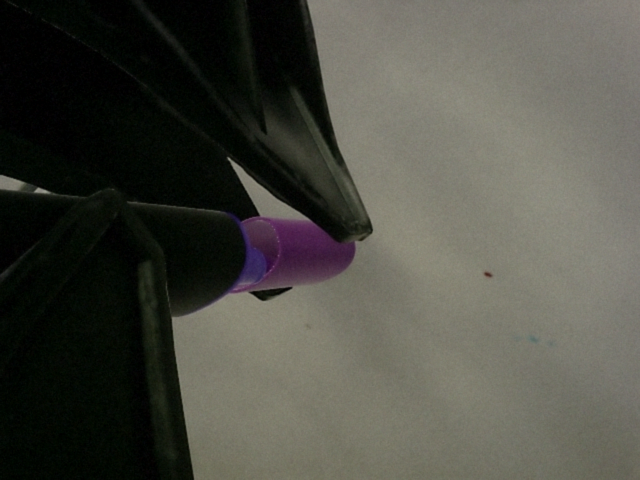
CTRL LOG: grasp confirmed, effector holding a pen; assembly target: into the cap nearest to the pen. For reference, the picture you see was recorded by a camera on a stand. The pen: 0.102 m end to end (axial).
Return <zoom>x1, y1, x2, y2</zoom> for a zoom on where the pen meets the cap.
<zoom>130, 120, 460, 450</zoom>
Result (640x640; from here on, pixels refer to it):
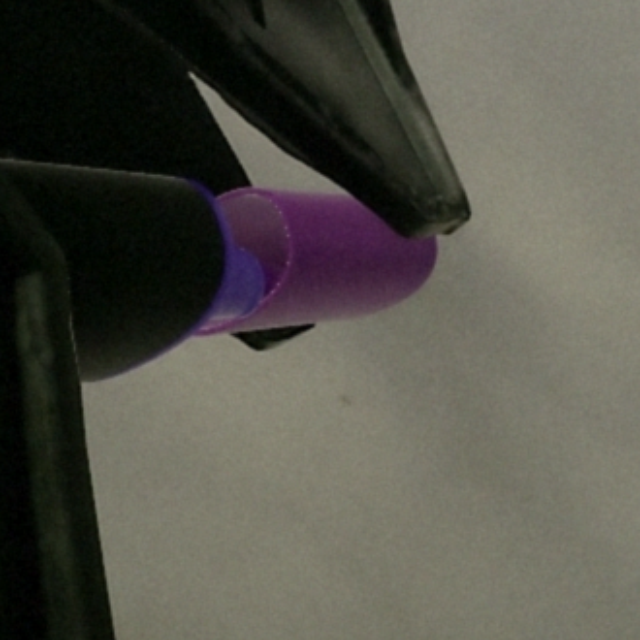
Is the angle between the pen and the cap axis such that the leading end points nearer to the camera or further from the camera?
further
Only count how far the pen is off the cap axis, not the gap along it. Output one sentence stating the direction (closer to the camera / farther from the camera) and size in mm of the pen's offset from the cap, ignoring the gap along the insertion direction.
The pen is 12.0 mm closer to the camera.
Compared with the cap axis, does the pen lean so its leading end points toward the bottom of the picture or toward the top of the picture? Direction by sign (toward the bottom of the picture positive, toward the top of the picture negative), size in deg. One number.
+2
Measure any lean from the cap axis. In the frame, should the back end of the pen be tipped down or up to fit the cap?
down
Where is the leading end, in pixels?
(269, 283)
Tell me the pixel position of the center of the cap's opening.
(219, 263)
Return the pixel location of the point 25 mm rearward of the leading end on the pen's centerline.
(129, 282)
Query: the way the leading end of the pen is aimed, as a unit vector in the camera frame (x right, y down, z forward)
[0.48, 0.04, 0.88]
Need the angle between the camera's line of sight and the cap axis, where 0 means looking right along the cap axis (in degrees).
48 degrees
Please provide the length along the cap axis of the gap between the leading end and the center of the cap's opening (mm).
3.0 mm
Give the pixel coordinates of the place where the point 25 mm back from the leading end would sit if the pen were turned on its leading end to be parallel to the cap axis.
(94, 292)
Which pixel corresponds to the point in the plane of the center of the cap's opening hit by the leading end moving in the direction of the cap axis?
(287, 283)
